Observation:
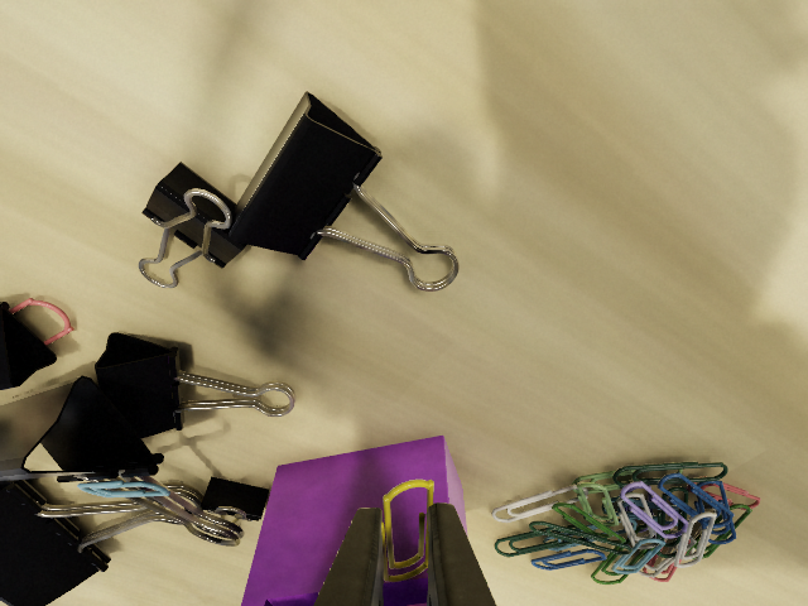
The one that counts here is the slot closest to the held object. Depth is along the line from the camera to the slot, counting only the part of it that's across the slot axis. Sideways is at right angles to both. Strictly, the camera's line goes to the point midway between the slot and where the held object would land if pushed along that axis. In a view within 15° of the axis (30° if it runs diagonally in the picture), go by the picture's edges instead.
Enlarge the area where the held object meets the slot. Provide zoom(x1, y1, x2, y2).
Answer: zoom(290, 426, 470, 606)
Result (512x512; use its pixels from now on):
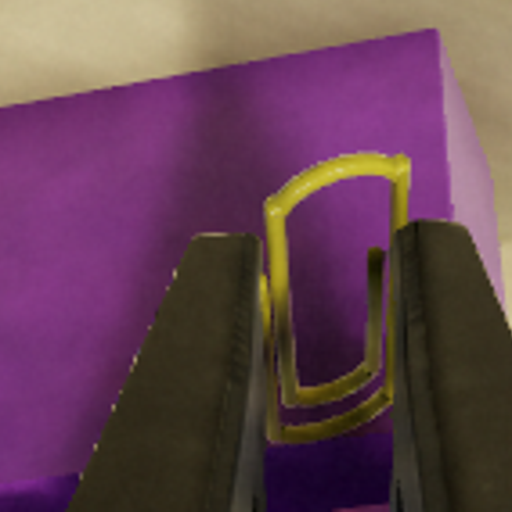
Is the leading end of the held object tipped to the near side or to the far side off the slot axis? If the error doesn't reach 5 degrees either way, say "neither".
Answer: far side
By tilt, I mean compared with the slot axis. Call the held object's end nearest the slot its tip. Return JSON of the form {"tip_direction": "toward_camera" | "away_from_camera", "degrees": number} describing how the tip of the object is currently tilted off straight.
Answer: {"tip_direction": "away_from_camera", "degrees": 12}
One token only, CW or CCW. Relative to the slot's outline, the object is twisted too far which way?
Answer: CCW
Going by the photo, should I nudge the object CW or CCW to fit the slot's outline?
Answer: Nudge it 17° CW.
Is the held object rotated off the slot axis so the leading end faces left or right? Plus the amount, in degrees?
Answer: left, 10 degrees
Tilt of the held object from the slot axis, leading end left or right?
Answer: left
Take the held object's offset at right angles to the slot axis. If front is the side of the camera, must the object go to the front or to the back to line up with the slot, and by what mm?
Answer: To the front, 1 mm.
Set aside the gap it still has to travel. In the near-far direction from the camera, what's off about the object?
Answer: It's too far from the camera.
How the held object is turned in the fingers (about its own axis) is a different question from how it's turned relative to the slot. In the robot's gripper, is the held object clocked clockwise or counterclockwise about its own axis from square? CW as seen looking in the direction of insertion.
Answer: counterclockwise
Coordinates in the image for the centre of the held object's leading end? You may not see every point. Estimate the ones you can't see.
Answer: (333, 430)
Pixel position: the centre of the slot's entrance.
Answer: (312, 476)
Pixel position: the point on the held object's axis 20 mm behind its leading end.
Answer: (330, 320)
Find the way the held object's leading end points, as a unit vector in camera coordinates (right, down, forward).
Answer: [0.01, 0.77, 0.64]
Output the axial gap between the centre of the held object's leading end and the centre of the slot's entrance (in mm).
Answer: 1 mm
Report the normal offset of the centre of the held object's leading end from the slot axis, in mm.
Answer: 4 mm
